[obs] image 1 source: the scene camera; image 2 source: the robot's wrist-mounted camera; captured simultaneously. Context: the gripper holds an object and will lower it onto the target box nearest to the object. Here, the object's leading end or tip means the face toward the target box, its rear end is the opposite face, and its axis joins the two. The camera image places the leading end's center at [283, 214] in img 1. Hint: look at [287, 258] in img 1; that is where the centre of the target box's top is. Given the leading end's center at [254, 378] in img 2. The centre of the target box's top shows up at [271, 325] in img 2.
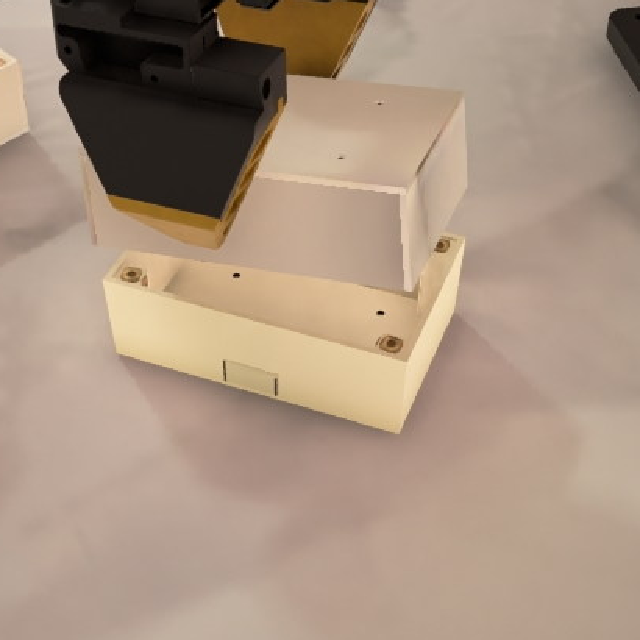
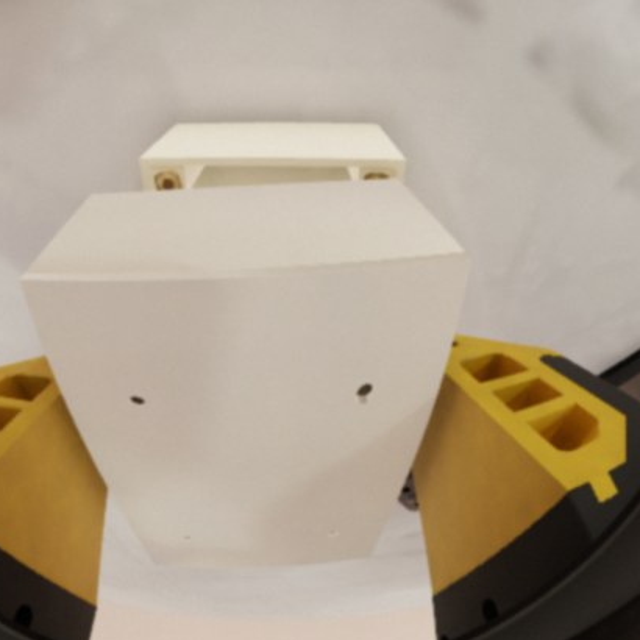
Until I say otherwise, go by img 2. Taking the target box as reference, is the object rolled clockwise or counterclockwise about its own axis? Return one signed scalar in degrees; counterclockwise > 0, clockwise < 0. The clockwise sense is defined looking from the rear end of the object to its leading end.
+1.3

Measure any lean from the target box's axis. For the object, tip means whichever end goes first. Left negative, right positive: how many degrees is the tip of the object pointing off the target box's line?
-5.8°

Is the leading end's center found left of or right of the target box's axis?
left

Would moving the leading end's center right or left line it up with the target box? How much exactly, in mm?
3 mm right

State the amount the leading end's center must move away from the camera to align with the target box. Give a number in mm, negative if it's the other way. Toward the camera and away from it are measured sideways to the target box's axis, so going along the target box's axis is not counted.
0

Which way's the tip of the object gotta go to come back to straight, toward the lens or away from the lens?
Toward

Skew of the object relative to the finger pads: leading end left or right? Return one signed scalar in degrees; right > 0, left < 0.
+0.4
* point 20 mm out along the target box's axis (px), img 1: [286, 213]
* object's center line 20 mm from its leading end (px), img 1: [278, 162]
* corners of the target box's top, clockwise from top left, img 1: [186, 169], [466, 236], [407, 363], [101, 280]
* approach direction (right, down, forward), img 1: [0.00, 0.74, 0.67]
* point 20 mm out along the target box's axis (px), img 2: [267, 374]
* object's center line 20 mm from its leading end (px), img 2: [255, 435]
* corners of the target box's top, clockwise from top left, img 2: [137, 157], [407, 159], [355, 422], [187, 414]
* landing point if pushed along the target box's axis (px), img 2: [261, 324]
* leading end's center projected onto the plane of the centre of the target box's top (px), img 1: [283, 263]
